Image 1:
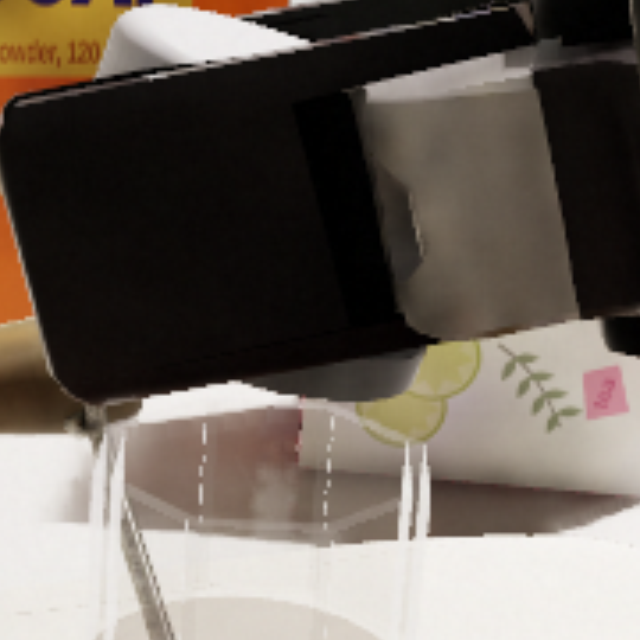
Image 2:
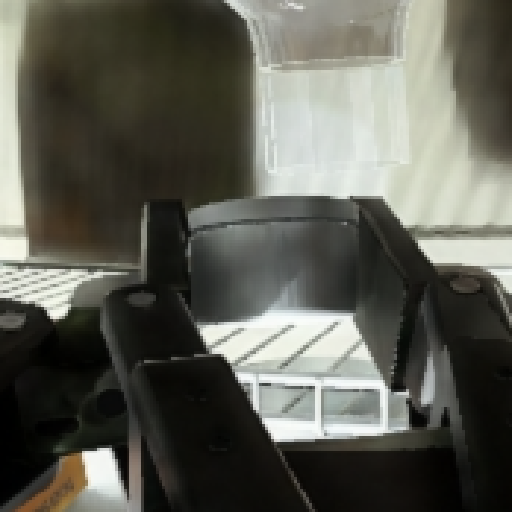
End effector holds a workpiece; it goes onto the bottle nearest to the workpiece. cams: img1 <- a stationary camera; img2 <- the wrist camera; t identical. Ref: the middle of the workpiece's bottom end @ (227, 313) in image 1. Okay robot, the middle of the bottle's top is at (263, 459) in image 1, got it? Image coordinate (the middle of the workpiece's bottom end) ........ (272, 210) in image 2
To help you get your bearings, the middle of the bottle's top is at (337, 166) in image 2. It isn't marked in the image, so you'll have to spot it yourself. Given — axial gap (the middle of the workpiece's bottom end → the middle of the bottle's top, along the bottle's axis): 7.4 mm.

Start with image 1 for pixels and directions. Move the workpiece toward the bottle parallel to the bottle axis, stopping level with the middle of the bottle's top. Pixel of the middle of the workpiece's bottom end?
(221, 399)
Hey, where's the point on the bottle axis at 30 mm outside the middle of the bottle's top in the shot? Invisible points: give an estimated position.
(292, 73)
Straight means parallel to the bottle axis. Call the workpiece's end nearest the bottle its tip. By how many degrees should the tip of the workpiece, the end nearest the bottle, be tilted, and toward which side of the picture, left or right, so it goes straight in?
15° to the right
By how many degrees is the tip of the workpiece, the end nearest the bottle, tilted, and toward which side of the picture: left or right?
15° to the left
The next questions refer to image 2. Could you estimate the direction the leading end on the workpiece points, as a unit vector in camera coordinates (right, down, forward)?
[-0.03, -0.95, 0.30]
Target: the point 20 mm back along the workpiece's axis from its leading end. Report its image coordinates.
(277, 319)
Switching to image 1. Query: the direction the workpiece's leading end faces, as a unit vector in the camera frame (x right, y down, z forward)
[-0.38, 0.89, 0.24]
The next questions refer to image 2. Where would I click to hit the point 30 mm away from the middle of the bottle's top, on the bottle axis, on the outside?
(344, 330)
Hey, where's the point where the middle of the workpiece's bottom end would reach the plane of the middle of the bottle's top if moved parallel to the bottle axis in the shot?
(270, 170)
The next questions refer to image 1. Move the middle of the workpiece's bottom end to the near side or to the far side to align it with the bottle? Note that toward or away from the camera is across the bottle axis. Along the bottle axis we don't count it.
Near side
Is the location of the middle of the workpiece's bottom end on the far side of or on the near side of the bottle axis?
Far side
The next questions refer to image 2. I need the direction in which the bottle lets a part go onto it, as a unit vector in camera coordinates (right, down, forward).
[-0.07, -1.00, 0.04]
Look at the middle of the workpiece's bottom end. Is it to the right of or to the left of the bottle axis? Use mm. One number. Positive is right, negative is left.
-12.1
